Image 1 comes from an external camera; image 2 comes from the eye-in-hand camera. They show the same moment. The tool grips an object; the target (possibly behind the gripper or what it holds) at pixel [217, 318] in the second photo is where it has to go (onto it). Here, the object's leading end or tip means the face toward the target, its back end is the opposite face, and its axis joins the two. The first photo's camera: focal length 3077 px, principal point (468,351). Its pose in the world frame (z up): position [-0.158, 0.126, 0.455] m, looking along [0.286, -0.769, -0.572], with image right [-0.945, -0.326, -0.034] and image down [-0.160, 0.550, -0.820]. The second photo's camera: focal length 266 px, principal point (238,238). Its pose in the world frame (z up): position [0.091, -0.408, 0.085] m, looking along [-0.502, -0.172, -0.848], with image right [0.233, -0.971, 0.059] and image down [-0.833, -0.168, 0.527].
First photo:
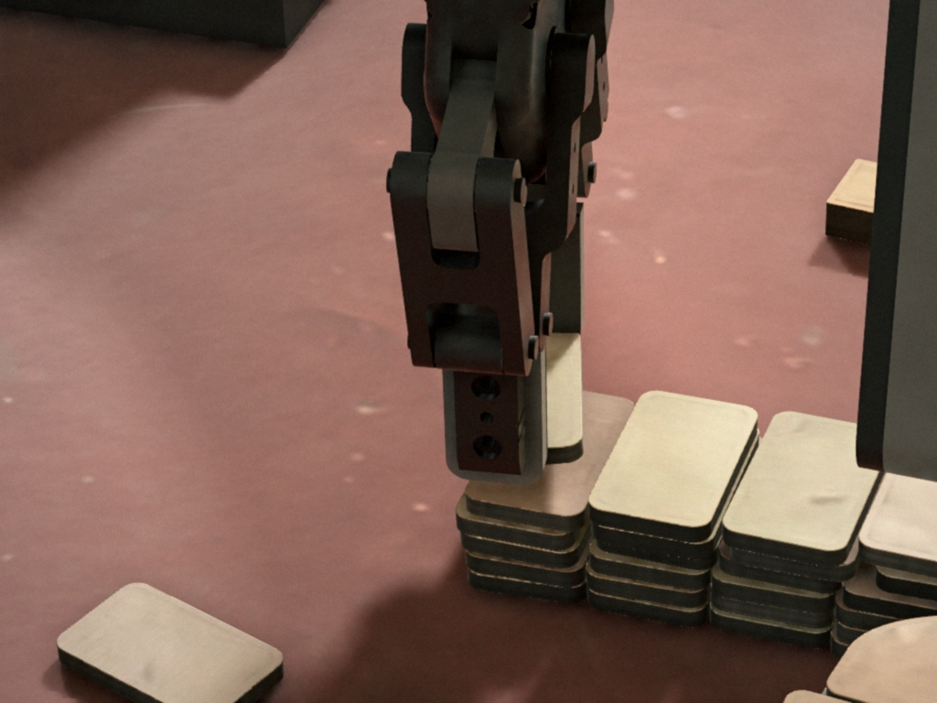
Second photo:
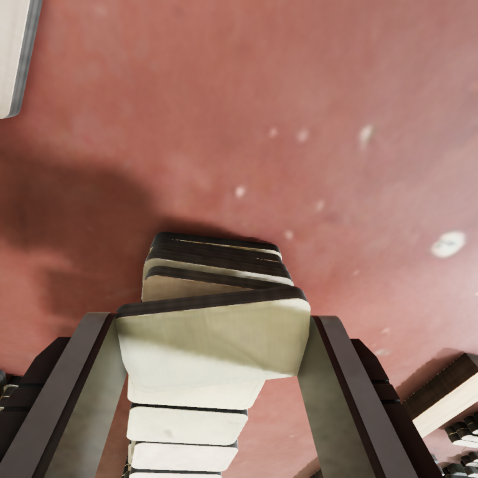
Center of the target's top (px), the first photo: (551,447)
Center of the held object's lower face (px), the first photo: (521,406)
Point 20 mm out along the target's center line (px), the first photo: (549,377)
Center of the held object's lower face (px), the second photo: (216,335)
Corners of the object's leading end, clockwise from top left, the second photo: (111,304), (305,283), (302,360), (141,378)
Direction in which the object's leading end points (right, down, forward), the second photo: [-0.07, -0.47, 0.88]
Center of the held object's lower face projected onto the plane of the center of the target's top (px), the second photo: (216,303)
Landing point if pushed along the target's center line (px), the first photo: (522,446)

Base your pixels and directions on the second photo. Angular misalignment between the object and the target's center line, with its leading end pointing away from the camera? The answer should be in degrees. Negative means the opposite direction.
3.7

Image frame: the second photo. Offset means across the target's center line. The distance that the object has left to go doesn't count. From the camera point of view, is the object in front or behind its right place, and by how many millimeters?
In front, 6.7 mm

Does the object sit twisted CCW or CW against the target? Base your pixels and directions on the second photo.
It sits twisted 18.0° CCW.

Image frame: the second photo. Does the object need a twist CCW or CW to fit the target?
It needs an 18.0° twist CW.

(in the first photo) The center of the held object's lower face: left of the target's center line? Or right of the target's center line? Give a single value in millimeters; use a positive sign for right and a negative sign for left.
-6.7

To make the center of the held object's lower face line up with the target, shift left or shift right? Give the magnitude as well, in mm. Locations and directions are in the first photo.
Right, 6.7 mm

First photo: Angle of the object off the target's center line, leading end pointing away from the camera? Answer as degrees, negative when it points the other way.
-0.8
